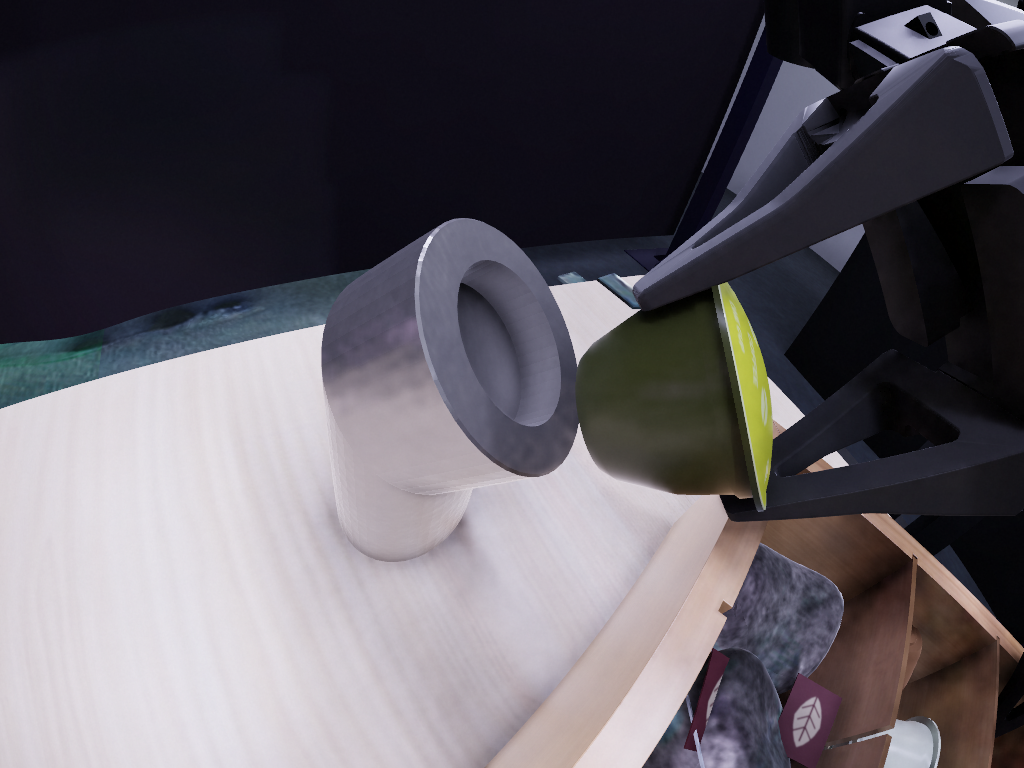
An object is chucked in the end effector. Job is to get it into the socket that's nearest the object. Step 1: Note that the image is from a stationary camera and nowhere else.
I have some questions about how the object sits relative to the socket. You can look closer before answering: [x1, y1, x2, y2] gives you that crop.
[290, 168, 890, 768]
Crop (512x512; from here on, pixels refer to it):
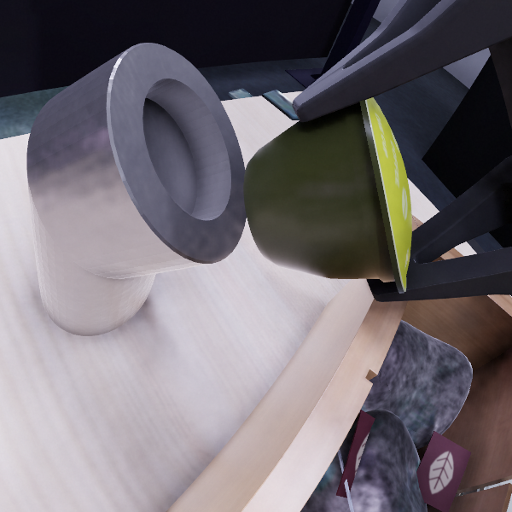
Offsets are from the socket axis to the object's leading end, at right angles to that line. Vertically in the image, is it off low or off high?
Low
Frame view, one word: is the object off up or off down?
down
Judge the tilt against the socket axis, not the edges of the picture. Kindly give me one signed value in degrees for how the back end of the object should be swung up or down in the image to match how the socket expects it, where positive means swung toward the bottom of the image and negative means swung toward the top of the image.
-4°
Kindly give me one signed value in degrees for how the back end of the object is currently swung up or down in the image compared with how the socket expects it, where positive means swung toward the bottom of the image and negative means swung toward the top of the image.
+4°
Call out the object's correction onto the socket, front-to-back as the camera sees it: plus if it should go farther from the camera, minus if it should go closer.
+4.2 mm
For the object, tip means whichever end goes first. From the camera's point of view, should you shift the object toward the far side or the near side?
The far side
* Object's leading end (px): [263, 209]
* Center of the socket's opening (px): [192, 147]
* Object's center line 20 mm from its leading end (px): [333, 195]
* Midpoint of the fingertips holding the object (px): [338, 207]
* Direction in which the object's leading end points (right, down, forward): [-0.83, 0.20, 0.51]
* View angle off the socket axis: 60°
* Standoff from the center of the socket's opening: 17.8 mm
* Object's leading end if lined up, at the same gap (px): [243, 128]
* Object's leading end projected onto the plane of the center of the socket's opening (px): [209, 223]
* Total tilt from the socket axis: 4°
